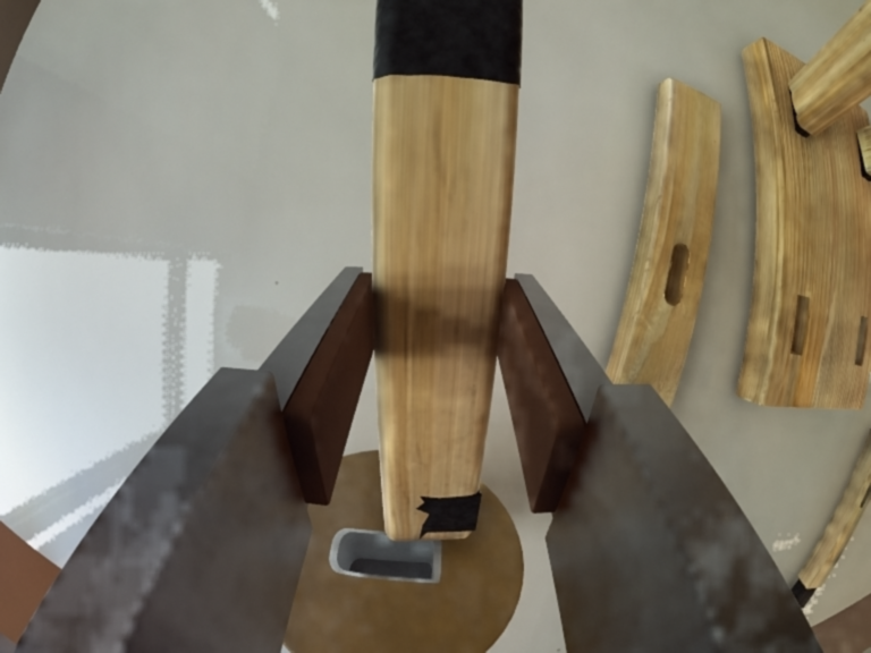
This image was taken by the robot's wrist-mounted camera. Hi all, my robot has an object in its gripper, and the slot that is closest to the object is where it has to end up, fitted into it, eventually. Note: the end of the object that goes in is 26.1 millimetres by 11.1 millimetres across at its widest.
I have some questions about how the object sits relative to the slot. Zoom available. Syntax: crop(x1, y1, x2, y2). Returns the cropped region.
crop(170, 130, 680, 640)
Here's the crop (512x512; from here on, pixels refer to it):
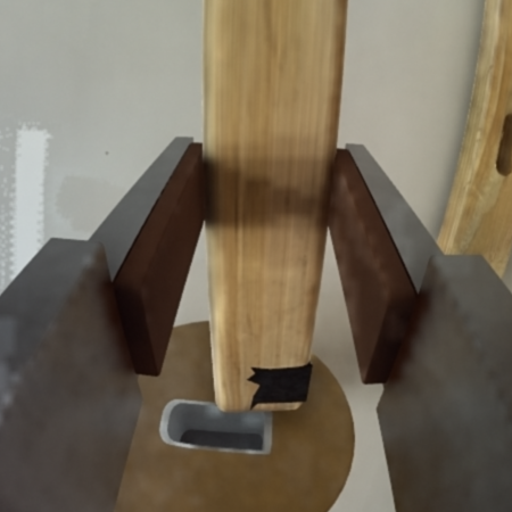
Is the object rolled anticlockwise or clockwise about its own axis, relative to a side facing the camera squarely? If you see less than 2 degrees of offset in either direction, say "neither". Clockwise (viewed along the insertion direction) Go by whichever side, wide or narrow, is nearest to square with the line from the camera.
Anticlockwise
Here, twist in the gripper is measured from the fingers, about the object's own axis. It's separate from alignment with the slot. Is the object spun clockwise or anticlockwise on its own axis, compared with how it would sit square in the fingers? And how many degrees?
Anticlockwise, 6 degrees
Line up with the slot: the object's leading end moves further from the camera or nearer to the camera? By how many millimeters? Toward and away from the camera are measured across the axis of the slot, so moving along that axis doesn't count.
Nearer, 5.0 mm
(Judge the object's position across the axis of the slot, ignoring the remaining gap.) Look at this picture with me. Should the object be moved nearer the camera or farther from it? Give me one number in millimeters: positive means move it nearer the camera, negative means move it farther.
+5.0 mm
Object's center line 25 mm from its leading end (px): x=261, y=342
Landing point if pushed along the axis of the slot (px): x=258, y=409
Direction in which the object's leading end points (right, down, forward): [-0.04, 0.91, 0.41]
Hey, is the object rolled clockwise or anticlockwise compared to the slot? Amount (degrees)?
Anticlockwise, 7 degrees
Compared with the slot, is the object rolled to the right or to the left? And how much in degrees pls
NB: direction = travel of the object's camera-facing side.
Right, 7 degrees
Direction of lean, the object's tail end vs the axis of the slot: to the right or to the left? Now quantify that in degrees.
Right, 1 degree
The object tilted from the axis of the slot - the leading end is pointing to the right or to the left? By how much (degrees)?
Left, 1 degree
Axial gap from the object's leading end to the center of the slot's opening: 7.4 mm
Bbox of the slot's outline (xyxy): [167, 403, 264, 450]
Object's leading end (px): x=259, y=399
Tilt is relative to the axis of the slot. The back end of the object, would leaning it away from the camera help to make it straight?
No
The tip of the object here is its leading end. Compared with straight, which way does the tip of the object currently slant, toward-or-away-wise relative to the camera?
Toward the camera
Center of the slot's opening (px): x=215, y=425
